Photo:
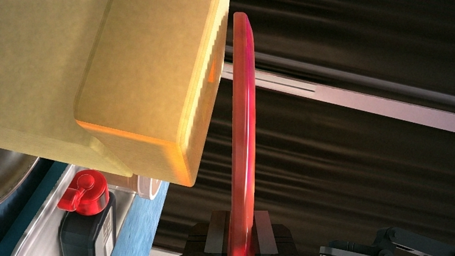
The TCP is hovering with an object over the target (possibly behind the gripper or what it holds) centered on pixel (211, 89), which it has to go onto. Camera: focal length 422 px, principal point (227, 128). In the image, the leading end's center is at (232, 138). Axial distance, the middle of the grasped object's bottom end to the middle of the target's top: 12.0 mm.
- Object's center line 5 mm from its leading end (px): (244, 138)
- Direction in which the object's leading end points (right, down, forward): [-1.00, -0.01, 0.01]
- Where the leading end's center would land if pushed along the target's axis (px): (203, 132)

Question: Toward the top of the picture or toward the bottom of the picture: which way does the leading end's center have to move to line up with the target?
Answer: Up

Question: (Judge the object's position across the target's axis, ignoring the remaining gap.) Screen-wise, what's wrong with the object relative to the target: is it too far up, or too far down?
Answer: It's too far down on the screen.

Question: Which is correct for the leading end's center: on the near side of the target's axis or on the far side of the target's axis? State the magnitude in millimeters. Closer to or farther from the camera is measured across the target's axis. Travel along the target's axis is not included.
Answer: Hard to tell from this view: somewhere between 11.0 mm to the near side and 9.0 mm to the far side. A closer look or another angle would help.

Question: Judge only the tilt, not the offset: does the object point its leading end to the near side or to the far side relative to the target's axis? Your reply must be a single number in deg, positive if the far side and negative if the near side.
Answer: 0
